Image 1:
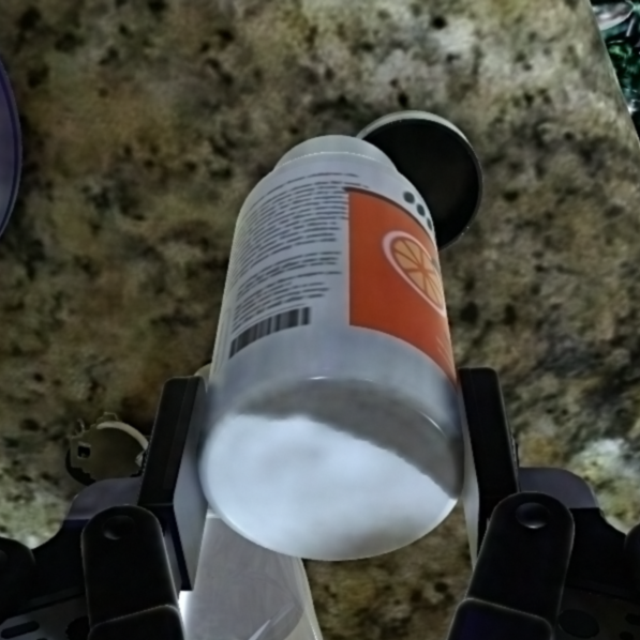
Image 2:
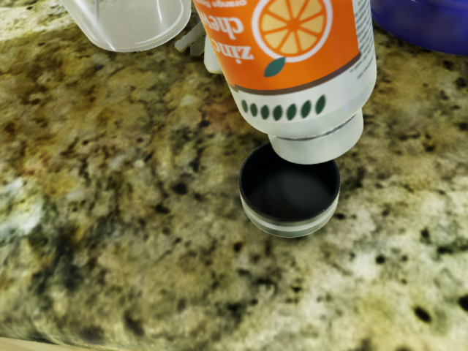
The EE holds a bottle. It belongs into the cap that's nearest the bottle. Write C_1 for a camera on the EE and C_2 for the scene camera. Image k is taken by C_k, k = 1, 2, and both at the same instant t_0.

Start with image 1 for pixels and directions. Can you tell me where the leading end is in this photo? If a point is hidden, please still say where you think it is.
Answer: (334, 197)
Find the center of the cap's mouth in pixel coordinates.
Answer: (411, 191)
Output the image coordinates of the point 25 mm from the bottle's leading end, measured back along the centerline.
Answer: (334, 247)
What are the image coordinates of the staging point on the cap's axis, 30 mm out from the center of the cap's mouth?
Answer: (418, 223)
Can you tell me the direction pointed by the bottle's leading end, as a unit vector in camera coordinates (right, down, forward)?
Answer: [0.03, -0.63, 0.78]
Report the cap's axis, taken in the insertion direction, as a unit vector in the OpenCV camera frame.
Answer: [0.04, -0.42, 0.91]
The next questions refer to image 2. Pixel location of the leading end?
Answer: (315, 129)
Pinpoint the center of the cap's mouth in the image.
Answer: (288, 177)
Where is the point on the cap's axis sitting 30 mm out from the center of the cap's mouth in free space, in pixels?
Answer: (287, 126)
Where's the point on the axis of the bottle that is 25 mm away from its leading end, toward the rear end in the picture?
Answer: (302, 79)
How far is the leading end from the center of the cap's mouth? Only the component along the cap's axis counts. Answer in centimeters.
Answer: 0.67 cm
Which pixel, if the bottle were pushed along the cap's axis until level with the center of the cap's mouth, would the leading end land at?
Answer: (314, 140)
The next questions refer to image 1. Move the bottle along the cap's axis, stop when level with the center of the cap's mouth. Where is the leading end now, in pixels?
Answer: (335, 190)
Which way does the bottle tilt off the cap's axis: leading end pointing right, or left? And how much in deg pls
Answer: 1.1 deg right
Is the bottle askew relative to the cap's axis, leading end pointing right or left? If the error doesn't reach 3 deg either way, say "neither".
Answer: neither
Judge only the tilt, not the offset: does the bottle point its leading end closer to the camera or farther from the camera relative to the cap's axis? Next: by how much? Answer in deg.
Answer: 14.3 deg closer
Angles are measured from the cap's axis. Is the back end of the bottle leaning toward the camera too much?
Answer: No
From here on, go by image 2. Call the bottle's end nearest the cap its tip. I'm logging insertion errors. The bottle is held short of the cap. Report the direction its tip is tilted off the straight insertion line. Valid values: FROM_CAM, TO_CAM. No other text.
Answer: TO_CAM
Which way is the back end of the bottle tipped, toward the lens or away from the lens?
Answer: Away from the lens
